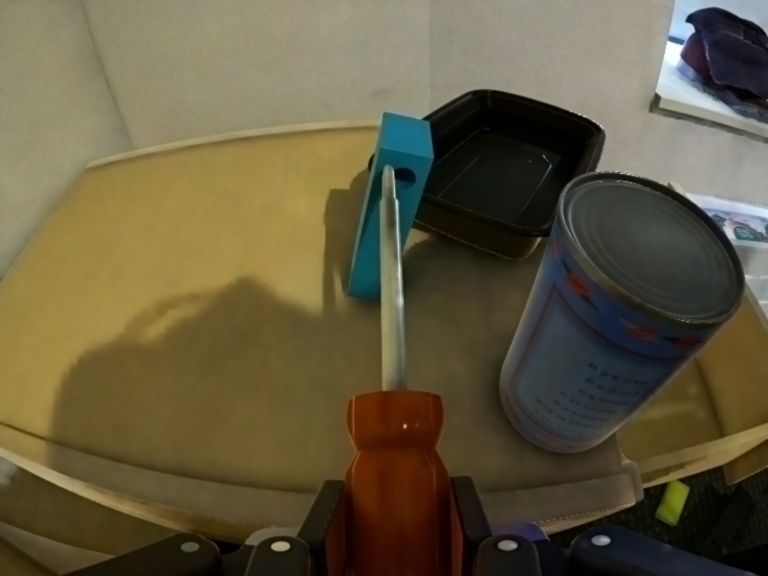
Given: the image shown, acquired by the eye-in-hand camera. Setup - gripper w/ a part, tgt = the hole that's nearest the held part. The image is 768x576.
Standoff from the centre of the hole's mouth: 4 mm
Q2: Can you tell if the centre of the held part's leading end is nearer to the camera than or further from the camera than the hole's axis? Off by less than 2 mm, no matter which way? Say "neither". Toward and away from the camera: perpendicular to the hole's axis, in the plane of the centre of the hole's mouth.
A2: Nearer
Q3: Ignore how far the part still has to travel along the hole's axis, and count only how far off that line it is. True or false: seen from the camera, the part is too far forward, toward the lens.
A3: True
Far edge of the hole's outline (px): (402, 189)
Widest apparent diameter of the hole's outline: 26 px
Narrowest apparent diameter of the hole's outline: 22 px
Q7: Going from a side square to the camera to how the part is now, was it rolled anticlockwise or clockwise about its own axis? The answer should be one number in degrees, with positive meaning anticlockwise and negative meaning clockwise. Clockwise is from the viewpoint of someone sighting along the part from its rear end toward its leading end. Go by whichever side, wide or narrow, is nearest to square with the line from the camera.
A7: -8
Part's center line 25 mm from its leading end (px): (389, 208)
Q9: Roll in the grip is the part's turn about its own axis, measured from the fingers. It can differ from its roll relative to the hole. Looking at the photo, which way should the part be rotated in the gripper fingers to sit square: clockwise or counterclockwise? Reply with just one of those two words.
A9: counterclockwise
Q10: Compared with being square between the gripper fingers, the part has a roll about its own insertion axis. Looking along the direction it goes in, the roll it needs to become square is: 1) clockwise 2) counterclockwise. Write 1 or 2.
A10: 2
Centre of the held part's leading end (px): (387, 165)
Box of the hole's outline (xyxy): [389, 167, 416, 189]
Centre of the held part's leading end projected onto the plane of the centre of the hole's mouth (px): (388, 160)
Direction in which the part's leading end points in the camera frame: [-0.02, -0.87, 0.49]
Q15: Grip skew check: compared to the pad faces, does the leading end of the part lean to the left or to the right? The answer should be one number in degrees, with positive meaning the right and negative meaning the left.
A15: 0
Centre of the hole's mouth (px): (402, 178)
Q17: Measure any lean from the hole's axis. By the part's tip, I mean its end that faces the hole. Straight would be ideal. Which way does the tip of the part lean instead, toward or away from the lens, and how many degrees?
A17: Toward the lens, 12°
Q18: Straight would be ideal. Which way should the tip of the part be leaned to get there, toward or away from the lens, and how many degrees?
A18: Away from the lens, 12°
